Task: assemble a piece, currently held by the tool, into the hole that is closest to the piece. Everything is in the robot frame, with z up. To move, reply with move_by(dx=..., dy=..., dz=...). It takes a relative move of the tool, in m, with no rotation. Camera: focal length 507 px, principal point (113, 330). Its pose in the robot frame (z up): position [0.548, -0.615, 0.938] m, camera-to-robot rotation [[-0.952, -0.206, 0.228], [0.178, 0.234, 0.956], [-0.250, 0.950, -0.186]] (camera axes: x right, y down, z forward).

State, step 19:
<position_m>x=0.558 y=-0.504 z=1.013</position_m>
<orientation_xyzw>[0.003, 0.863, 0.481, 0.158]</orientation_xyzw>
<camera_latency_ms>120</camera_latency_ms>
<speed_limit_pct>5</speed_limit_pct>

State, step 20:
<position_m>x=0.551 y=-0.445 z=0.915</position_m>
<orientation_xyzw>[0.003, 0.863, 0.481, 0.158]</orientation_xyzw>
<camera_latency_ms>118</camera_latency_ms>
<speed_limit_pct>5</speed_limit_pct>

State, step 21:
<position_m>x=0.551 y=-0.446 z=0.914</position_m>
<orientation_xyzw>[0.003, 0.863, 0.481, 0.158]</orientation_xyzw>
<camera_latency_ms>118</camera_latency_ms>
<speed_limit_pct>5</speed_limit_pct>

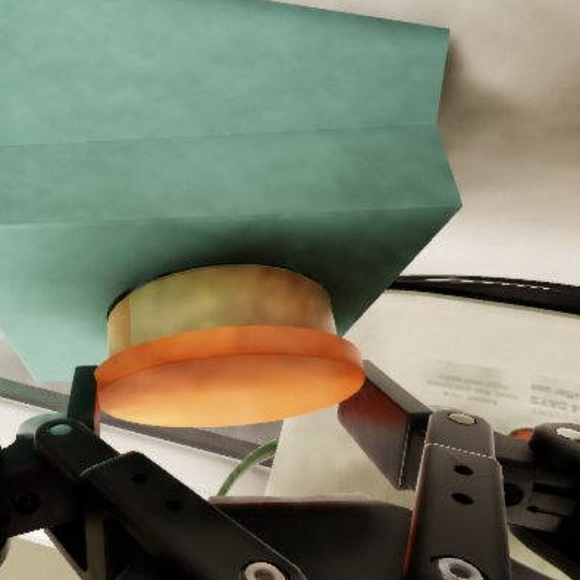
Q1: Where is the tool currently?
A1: x=0.551 y=-0.446 z=0.914
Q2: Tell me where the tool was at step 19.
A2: x=0.558 y=-0.504 z=1.013
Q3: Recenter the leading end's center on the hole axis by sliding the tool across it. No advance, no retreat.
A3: move_by(dx=0.000, dy=0.004, dz=0.001)
